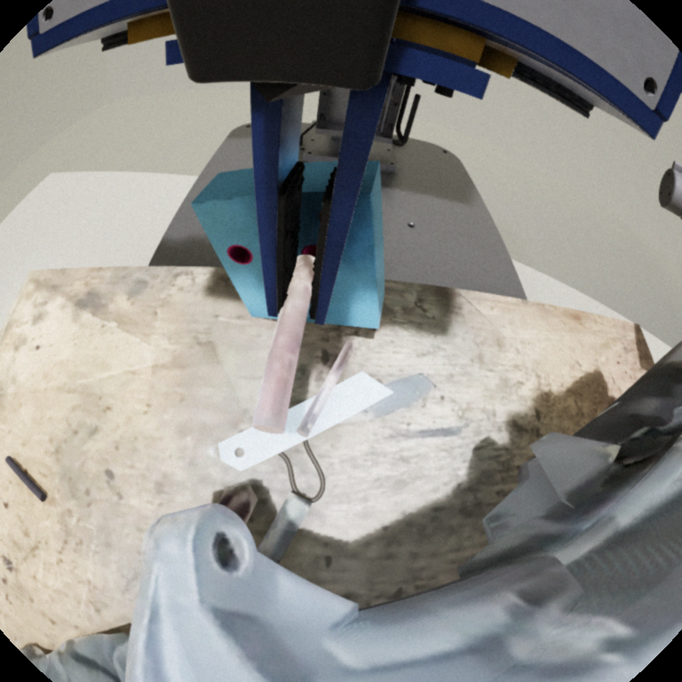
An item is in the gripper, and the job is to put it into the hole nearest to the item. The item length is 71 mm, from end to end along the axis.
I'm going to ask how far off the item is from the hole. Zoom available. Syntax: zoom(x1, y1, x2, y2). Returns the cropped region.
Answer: zoom(250, 210, 380, 340)
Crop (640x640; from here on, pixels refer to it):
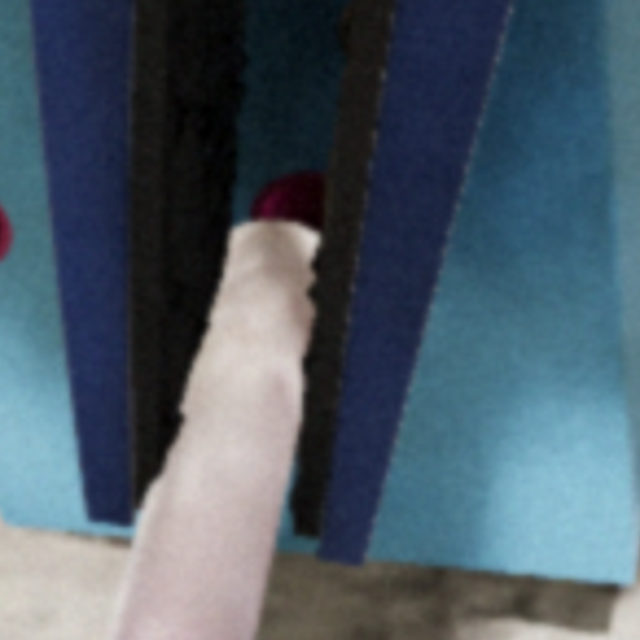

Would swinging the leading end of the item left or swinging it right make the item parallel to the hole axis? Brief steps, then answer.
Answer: Leading end at (276, 258)
30 mm back along its center line: (204, 541)
If it were straight, that would be at (169, 538)
The difference has a component of 33.6 px right
At about 13.42 px/mm, that's 33.6 / 13.42 = 2.5 mm
Its tail end leans asin(2.5 / 30) = 5° that way, so its leading end points left
Answer: right

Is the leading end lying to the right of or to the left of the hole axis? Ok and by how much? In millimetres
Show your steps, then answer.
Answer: Leading end at (276, 258), hole at (325, 224)
Gap along the axis ≈ 5.4 mm
Pushed straight in, it lands at (293, 216)
Its miss has a component of 33.3 px left
Scale that way ≈ 11.34 px/mm
Offset = 33.3 / 11.34 = 2.9 mm
Answer: left, 2.9 mm
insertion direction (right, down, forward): [0.20, -0.84, 0.50]
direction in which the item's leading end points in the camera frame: [0.11, -0.85, 0.51]
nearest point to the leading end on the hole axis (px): (309, 266)
